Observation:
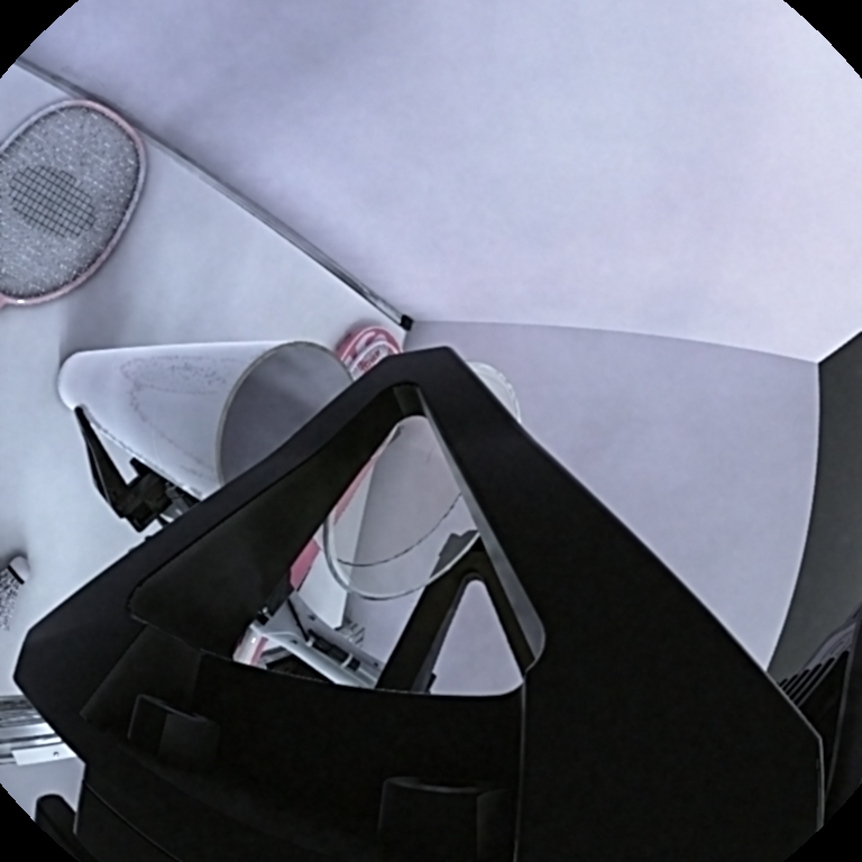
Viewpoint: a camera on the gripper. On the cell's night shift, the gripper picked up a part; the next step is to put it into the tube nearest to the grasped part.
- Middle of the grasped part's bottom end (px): (406, 470)
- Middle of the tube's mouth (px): (301, 442)
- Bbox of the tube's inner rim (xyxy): [221, 346, 360, 534]
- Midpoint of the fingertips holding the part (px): (454, 470)
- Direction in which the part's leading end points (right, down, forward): [-0.69, -0.36, 0.62]
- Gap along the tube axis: 40.3 mm
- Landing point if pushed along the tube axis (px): (302, 444)

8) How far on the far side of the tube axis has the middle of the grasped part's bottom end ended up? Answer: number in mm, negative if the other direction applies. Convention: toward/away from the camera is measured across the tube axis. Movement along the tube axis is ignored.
+0.5

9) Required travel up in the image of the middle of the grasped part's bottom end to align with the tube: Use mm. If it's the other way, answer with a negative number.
+0.7

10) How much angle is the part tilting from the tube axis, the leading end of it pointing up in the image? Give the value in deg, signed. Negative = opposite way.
+16

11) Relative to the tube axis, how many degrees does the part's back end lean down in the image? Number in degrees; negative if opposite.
+16

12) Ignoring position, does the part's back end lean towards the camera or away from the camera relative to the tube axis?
Towards

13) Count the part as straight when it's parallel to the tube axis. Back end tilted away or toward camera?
toward
